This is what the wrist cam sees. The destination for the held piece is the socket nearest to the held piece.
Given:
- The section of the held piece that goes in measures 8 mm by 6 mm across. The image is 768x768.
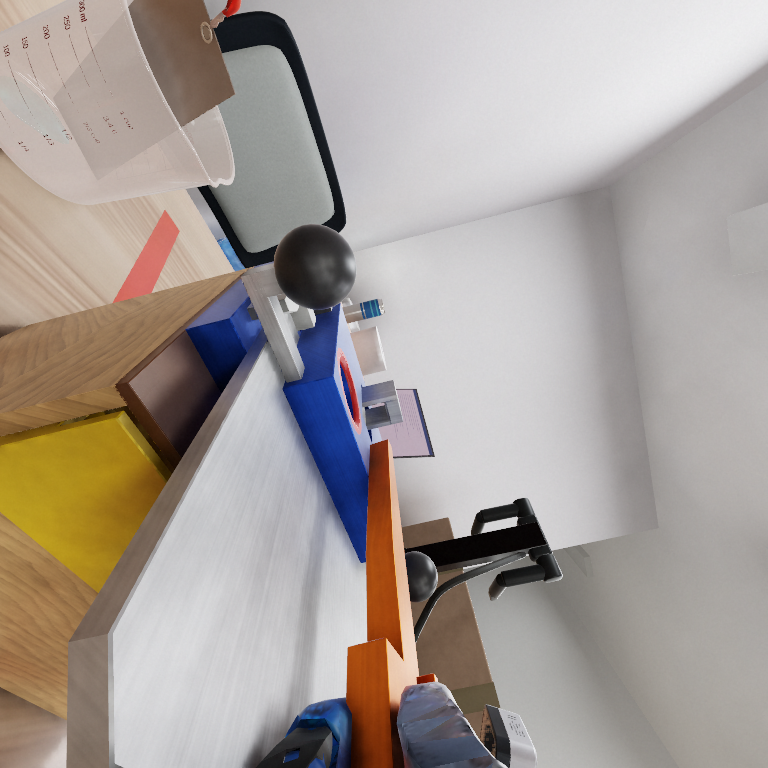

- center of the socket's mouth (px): (374, 414)
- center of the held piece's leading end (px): (380, 445)
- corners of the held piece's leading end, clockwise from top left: (369, 444), (387, 438), (392, 447), (373, 453)
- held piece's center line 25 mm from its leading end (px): (384, 492)
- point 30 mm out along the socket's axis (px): (379, 458)
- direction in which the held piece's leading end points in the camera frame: [-0.06, -0.50, 0.86]
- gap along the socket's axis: 22.7 mm
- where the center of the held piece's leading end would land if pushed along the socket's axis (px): (377, 413)
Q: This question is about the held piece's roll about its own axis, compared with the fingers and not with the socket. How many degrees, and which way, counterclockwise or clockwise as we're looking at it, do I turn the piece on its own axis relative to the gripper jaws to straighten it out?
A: 8.2 degrees clockwise
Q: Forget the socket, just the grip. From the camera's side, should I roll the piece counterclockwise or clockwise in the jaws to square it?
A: clockwise
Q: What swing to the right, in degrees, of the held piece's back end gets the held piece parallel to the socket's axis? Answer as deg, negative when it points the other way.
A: 1.0
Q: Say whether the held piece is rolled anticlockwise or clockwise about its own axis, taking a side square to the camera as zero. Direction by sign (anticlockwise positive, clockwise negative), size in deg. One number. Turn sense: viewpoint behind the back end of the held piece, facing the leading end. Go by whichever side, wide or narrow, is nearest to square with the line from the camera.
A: 16.8
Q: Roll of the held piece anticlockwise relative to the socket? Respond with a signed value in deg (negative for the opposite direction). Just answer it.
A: 7.2
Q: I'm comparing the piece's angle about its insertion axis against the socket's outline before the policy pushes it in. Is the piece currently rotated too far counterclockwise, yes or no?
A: Yes.
